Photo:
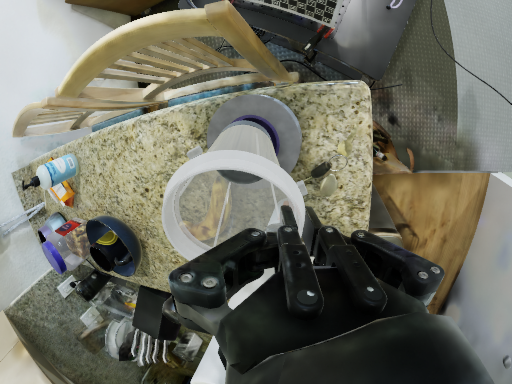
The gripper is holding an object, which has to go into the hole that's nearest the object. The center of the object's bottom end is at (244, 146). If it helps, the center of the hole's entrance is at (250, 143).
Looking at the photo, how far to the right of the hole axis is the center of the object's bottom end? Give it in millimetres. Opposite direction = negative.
2
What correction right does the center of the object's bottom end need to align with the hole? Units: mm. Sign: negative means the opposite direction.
-2
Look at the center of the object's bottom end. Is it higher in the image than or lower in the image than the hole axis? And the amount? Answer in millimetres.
Higher, 3 mm
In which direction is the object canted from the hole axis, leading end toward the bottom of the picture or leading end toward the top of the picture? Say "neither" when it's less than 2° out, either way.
Up
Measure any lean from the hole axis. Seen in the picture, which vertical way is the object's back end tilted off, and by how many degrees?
Down, 8°
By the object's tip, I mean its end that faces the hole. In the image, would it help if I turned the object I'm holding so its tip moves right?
Yes
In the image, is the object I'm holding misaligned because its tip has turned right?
No
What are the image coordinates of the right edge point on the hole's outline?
(276, 145)
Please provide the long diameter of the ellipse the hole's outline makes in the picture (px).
52 px
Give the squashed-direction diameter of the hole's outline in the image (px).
49 px
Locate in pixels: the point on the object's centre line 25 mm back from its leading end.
(243, 154)
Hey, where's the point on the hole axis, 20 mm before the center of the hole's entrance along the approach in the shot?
(246, 146)
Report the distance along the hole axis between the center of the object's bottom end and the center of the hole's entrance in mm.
Hard to tell from this far: probably 21 to 55 mm. A closer look would help.
